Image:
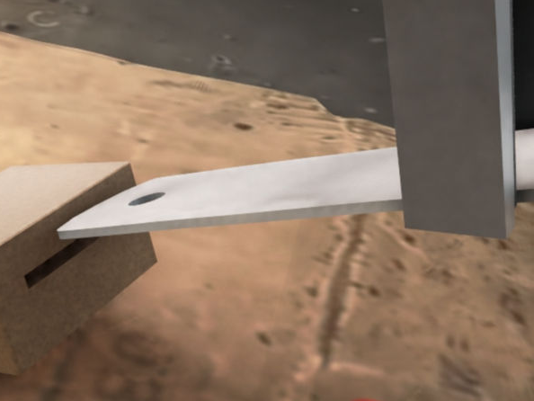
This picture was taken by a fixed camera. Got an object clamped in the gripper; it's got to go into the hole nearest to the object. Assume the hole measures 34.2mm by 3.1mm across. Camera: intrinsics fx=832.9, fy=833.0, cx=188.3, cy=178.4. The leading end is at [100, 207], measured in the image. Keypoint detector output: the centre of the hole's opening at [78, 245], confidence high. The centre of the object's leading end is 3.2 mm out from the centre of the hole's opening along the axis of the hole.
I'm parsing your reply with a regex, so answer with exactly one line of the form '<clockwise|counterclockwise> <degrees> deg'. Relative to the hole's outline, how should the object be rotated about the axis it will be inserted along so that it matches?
counterclockwise 3 deg
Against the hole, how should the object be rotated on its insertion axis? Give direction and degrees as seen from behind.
Anticlockwise 3°
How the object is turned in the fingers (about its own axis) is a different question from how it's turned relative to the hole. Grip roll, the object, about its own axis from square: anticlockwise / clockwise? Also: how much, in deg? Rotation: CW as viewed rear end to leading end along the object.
2° clockwise
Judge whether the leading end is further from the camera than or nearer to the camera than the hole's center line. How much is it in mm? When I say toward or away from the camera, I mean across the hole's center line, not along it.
3.2 mm further
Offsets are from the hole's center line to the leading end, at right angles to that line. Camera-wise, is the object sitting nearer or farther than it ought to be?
farther
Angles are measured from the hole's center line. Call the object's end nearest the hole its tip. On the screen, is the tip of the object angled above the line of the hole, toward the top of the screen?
No
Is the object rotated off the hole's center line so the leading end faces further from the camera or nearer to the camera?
further
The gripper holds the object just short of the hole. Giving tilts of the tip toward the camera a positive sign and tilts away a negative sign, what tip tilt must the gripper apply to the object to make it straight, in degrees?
+6°
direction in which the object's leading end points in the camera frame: [-0.75, 0.10, 0.66]
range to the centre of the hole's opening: 18.4 cm
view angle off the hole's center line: 47°
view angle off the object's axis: 43°
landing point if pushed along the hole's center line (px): [89, 207]
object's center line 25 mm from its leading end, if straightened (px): [193, 207]
